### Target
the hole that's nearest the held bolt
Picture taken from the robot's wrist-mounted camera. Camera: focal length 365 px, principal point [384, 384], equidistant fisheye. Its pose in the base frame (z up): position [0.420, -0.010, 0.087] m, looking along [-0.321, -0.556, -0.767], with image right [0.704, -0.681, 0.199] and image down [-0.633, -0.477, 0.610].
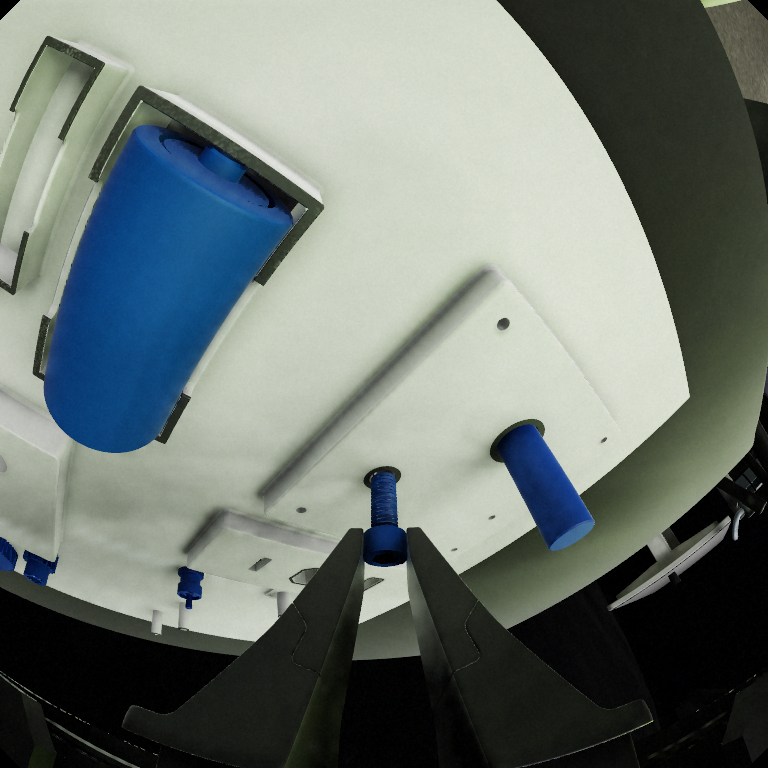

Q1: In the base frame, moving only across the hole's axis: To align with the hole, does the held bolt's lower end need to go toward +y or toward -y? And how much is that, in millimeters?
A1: -y, 1 mm

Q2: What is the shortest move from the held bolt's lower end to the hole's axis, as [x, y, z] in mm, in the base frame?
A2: [-1.2, -1.3, 0.0]

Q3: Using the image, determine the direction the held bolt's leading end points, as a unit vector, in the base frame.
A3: [0.14, -0.12, -0.98]

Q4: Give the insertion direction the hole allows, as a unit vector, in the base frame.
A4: [0.00, 0.00, -1.00]

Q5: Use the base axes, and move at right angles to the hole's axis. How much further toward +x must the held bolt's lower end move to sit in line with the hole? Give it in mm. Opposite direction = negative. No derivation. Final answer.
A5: -1

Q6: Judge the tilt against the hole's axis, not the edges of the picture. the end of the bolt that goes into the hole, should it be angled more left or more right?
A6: left

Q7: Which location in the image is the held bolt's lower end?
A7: [383, 479]

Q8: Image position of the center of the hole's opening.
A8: [382, 478]

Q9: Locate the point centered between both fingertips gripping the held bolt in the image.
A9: [385, 534]

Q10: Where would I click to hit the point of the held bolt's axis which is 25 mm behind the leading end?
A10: [385, 548]

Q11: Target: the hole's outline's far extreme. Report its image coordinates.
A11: [384, 485]

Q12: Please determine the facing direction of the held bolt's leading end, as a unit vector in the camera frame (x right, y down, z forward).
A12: [-0.02, -0.63, 0.78]

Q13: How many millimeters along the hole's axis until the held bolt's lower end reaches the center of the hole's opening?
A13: 2 mm

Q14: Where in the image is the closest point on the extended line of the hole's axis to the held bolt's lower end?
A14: [383, 482]

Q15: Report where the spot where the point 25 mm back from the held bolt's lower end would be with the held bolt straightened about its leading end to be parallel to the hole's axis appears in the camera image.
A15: [400, 546]

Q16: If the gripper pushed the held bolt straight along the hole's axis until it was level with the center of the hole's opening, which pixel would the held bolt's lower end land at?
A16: [382, 475]
